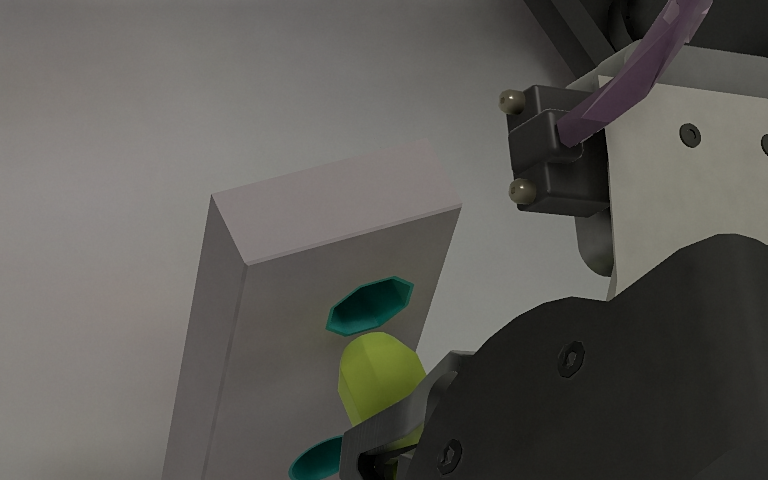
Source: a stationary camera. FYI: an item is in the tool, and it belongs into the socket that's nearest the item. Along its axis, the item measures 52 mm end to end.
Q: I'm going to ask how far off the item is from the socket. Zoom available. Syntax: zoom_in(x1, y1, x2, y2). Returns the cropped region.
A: zoom_in(260, 260, 440, 440)
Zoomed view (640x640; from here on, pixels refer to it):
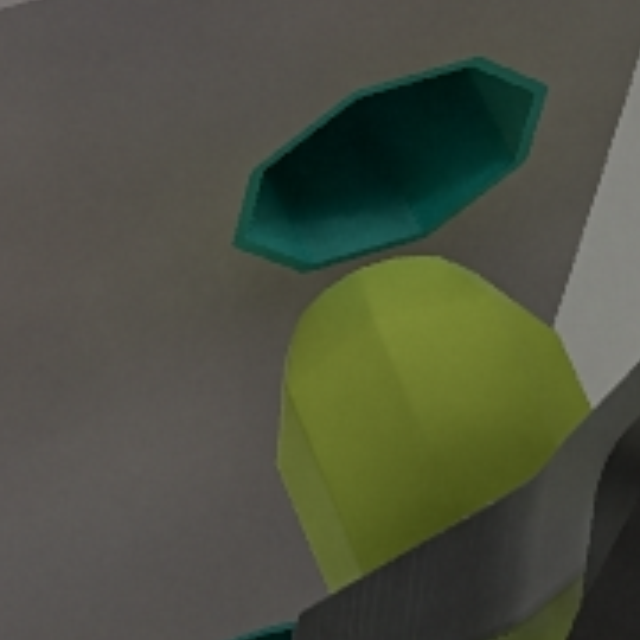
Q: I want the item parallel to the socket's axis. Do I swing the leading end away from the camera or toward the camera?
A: toward
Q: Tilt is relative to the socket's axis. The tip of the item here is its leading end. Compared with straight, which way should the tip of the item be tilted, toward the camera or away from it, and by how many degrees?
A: Toward the camera, 11°
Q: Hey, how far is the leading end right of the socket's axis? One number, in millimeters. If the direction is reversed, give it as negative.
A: -4.9
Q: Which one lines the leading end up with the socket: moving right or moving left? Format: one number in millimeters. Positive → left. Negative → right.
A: -4.9
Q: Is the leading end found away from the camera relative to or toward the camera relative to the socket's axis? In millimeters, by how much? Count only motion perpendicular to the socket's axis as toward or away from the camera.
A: 9.7 mm away
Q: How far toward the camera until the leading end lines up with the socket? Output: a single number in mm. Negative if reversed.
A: 9.7
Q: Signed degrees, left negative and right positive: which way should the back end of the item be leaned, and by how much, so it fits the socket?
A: +3°
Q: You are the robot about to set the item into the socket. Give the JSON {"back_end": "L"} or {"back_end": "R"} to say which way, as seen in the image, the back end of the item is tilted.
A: {"back_end": "L"}
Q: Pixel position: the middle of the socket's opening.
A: (390, 166)
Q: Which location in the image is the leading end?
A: (383, 321)
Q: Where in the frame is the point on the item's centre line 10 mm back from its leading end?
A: (433, 435)
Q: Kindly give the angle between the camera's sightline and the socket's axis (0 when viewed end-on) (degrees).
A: 63
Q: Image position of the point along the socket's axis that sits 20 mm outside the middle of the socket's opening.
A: (518, 417)
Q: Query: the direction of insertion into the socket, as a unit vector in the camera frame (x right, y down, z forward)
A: [-0.41, -0.78, 0.48]
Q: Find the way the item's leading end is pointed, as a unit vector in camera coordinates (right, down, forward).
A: [-0.32, -0.70, 0.64]
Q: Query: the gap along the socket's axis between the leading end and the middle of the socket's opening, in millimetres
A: 4.9
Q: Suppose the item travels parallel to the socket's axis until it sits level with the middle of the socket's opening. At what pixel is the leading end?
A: (353, 261)
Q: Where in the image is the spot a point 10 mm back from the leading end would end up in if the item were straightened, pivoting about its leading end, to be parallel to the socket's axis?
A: (446, 445)
